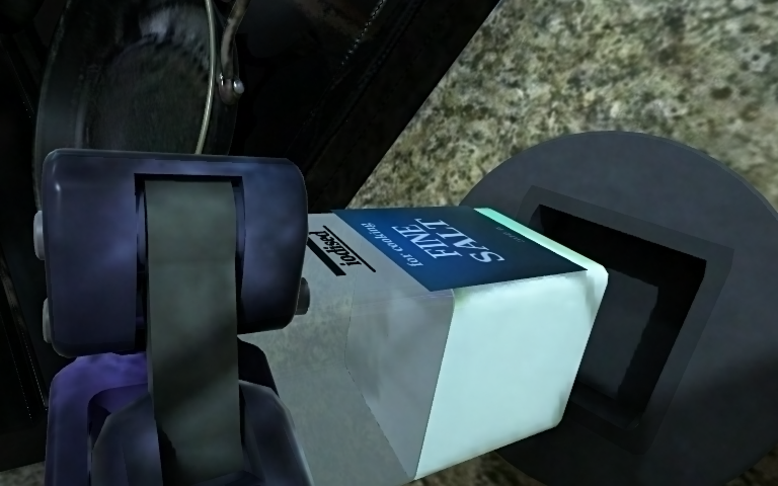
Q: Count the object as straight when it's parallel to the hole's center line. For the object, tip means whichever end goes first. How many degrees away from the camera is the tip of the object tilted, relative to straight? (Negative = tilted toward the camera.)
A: -23.9°
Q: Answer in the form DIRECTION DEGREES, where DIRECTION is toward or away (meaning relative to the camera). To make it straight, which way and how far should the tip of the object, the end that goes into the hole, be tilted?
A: away 23.9
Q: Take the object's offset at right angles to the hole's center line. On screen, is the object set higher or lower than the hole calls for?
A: higher
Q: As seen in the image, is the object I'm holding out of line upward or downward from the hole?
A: upward
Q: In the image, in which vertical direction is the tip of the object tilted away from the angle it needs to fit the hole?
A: Up
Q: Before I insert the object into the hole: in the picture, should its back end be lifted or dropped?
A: Lifted
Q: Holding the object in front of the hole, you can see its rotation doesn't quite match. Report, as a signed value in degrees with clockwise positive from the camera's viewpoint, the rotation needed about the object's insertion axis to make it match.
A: -2.0 degrees
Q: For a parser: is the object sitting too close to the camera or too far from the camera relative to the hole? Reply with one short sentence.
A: It is too far from the camera.
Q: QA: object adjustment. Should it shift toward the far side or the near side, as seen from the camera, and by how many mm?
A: Near side, 19.8 mm
